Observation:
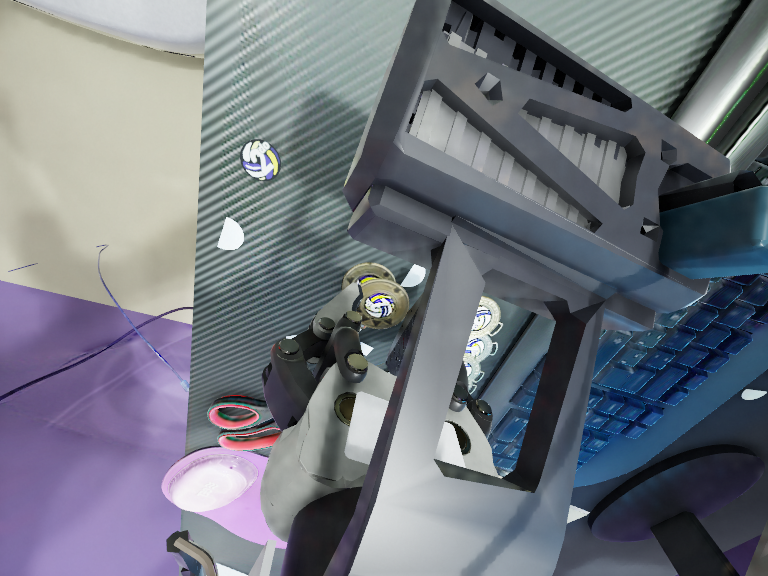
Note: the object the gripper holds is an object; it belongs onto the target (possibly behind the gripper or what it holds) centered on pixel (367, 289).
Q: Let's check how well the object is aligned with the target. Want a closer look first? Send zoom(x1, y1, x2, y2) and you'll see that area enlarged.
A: zoom(320, 220, 450, 350)
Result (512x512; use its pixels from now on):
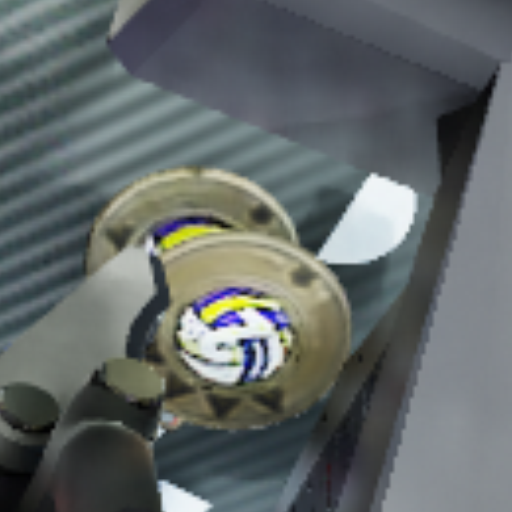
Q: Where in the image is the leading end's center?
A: [227, 337]
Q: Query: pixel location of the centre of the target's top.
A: [185, 274]
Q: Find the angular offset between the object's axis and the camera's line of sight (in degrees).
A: 35°
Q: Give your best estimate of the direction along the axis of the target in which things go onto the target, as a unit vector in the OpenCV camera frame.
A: [-0.02, -0.53, 0.85]
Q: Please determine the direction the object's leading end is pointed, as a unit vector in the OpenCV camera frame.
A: [-0.02, -0.53, 0.85]
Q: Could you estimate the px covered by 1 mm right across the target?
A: 5.8
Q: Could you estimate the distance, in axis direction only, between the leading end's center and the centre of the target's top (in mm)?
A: 19 mm
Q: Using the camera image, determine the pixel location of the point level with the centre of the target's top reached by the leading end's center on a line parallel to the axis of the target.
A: [226, 274]
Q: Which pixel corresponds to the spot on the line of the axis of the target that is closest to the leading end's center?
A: [183, 337]
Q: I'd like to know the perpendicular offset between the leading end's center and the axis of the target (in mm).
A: 7 mm
